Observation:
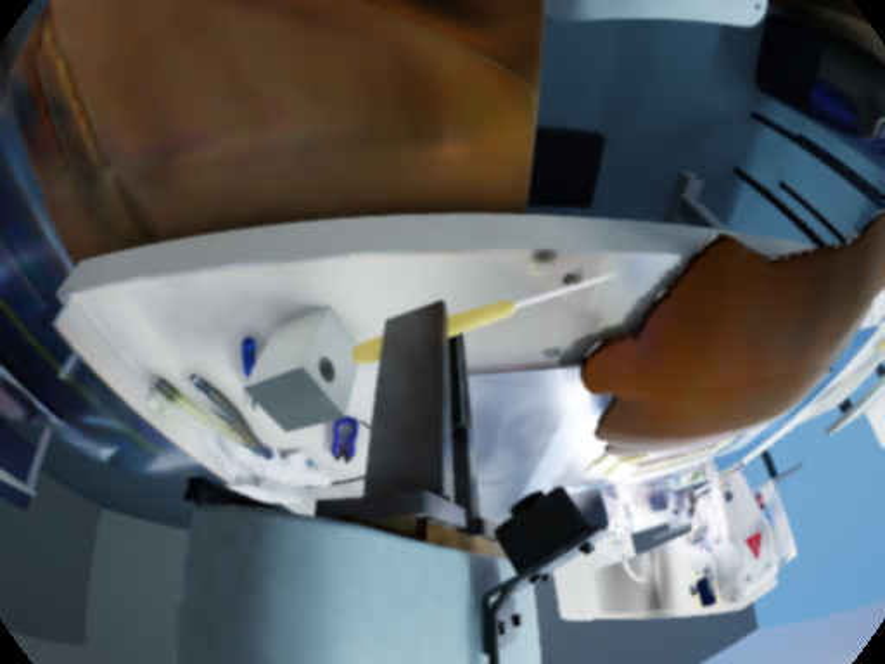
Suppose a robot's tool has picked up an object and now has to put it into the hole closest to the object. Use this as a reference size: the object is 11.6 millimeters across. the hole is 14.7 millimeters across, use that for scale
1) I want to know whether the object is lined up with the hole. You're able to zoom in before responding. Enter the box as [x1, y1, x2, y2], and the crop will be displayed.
[260, 260, 440, 440]
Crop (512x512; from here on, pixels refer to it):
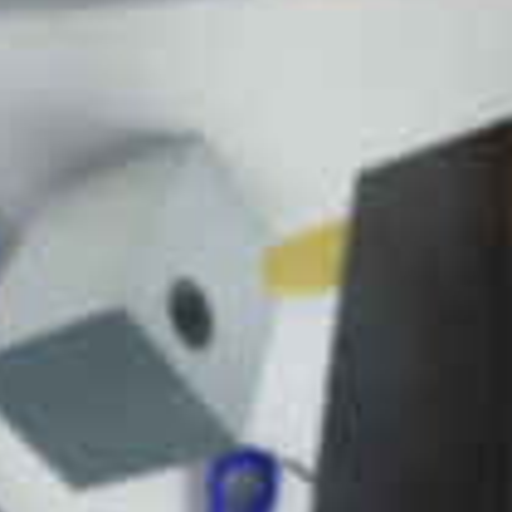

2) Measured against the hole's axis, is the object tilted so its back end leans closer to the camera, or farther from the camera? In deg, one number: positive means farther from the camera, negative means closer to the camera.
-5.0
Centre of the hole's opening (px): [191, 313]
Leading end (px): [268, 276]
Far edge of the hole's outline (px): [210, 306]
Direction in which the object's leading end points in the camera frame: [-0.90, 0.28, 0.32]
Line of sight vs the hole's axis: 57.3 deg
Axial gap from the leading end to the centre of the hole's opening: 20.1 mm
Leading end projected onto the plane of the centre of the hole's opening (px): [180, 307]
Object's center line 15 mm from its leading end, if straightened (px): [339, 252]
